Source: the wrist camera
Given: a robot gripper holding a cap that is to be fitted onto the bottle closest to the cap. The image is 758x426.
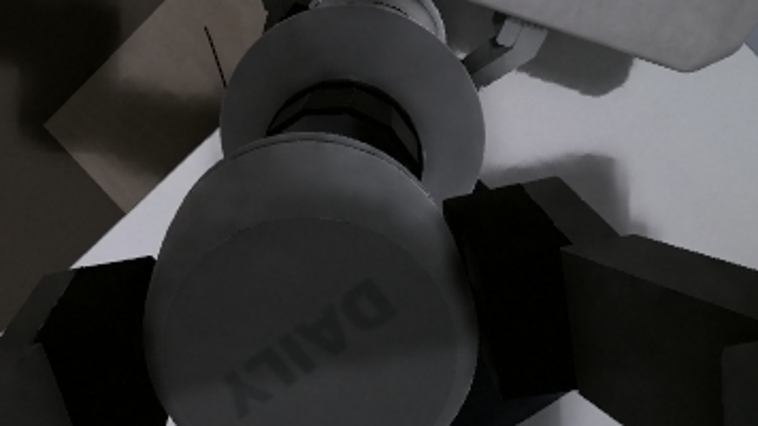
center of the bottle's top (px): x=333, y=189
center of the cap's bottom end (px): x=307, y=267
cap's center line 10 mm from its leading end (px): x=308, y=308
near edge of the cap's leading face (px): x=341, y=134
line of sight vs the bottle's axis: 25°
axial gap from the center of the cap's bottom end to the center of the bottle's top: 33.8 mm
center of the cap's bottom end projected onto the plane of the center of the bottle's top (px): x=333, y=173
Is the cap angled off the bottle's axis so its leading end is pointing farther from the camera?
yes
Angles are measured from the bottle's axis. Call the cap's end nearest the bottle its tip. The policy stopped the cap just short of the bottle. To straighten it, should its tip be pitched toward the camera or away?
Its tip should be pitched toward the camera.
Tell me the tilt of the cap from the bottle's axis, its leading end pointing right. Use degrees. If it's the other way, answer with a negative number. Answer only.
-8
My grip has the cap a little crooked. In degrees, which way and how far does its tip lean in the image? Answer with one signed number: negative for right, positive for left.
8°
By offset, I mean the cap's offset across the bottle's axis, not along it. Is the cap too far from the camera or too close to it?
Too close to the camera, by 3.2 mm.
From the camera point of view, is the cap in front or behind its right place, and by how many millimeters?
In front, 3.2 mm
